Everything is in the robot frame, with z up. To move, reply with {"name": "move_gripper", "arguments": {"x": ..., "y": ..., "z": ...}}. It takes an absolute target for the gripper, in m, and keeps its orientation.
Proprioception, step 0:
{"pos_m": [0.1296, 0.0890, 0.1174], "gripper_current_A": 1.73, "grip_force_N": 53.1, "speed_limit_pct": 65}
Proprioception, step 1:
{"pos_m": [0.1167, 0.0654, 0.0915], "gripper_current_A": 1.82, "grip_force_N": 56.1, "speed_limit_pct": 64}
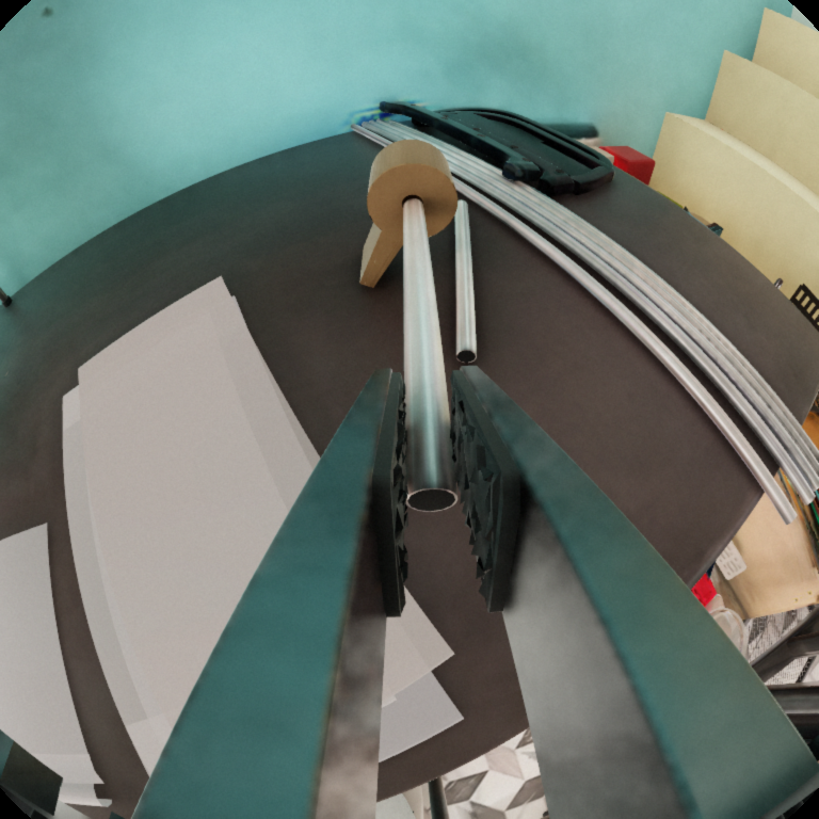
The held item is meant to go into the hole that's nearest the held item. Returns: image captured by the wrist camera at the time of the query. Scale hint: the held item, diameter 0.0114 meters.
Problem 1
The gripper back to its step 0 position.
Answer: {"name": "move_gripper", "arguments": {"x": 0.1296, "y": 0.0890, "z": 0.1174}}
